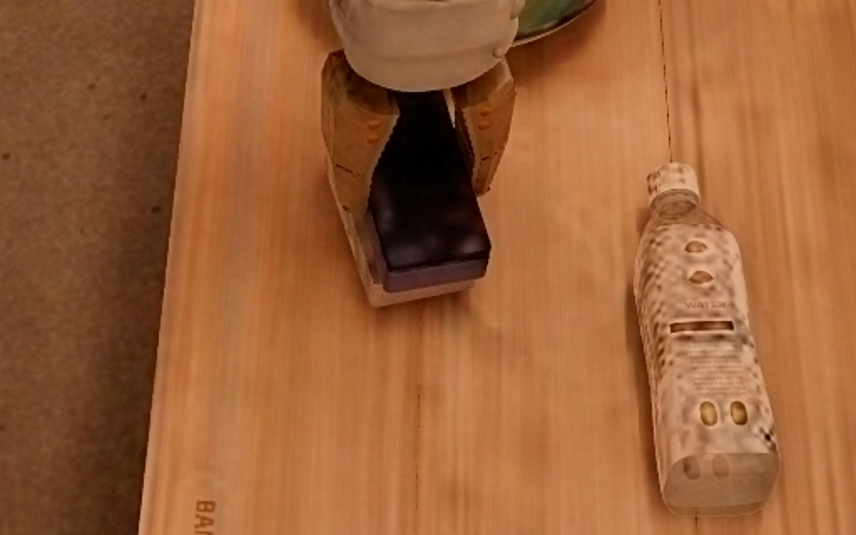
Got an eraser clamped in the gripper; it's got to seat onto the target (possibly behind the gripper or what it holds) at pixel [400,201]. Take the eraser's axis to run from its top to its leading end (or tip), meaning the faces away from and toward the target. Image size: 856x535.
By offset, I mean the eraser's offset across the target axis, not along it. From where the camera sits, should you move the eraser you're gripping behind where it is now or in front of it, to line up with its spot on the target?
Behind
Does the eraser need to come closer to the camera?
No.
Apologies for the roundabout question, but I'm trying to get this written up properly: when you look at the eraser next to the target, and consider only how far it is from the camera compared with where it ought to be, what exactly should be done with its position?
Move it farther from the camera
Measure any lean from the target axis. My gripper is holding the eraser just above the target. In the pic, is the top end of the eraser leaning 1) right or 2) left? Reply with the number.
1
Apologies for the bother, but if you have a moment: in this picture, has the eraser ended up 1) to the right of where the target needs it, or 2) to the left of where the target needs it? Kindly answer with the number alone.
1
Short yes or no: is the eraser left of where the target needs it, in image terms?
No
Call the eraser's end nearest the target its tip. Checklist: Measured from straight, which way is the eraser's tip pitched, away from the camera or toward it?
The tip is pitched 3° away from the camera.
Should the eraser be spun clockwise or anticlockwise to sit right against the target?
anticlockwise
